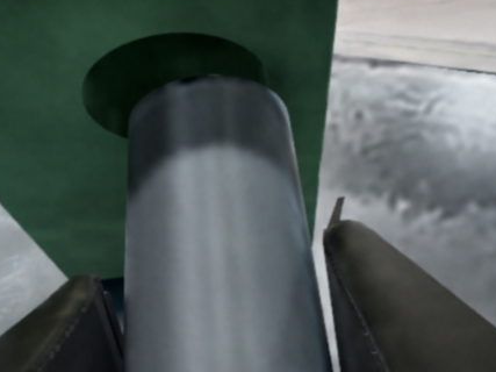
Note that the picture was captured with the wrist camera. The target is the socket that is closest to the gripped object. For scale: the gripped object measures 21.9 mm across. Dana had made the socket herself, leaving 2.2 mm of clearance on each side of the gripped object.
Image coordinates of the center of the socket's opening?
(177, 95)

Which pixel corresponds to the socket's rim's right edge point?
(269, 86)

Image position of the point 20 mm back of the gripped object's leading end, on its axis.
(219, 252)

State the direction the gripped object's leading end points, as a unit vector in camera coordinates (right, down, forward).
[-0.10, -0.80, 0.60]

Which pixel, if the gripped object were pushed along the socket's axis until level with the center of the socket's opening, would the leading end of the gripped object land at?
(205, 93)

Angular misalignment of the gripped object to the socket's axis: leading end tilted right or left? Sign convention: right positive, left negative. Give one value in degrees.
2

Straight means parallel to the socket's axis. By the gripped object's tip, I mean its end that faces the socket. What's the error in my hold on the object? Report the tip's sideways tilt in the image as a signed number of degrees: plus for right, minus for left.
2°

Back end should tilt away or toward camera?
away

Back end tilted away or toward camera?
toward

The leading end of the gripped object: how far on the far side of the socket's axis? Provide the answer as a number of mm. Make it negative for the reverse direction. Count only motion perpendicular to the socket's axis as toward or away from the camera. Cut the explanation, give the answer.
0.3

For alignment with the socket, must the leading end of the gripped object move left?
yes

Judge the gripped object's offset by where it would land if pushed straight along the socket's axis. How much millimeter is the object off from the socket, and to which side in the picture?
4.0 mm to the right
